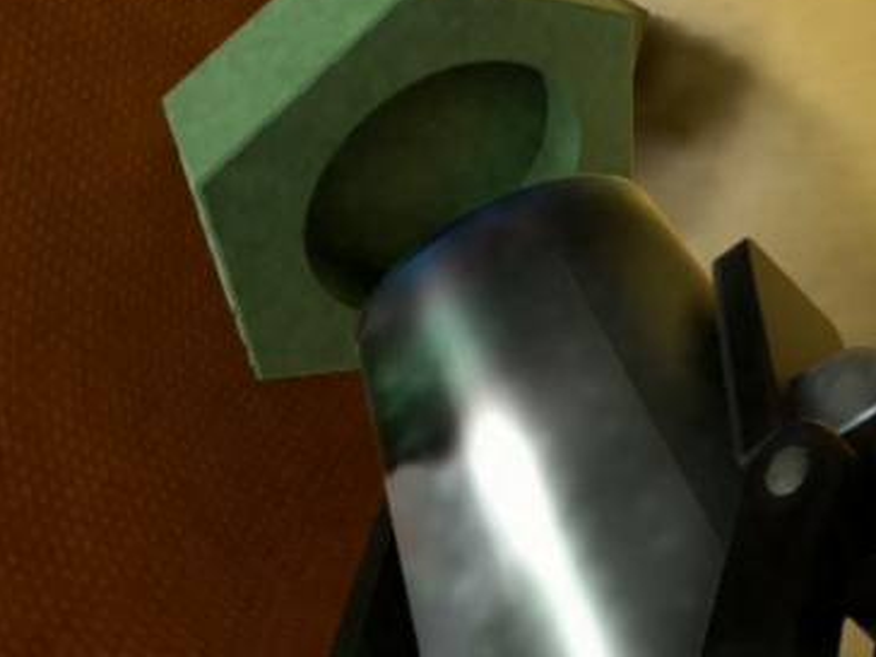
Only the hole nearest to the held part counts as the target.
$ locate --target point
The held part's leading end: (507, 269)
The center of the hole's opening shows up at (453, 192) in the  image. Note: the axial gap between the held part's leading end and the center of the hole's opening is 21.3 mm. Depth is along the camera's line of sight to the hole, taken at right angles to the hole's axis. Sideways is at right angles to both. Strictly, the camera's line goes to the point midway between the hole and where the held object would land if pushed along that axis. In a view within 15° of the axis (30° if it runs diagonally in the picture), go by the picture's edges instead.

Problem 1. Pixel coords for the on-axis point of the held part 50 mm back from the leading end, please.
(654, 587)
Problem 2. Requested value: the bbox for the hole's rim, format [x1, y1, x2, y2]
[305, 60, 580, 314]
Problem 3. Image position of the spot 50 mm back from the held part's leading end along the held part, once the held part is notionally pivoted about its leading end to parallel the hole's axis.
(693, 527)
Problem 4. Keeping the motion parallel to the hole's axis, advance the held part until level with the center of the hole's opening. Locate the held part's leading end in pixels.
(452, 193)
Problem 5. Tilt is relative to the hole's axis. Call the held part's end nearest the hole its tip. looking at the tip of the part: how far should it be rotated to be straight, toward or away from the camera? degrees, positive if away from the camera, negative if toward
+13°
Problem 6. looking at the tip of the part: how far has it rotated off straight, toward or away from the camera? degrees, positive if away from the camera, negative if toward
-13°
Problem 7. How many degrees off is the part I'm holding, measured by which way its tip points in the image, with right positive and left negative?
10°
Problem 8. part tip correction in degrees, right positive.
-10
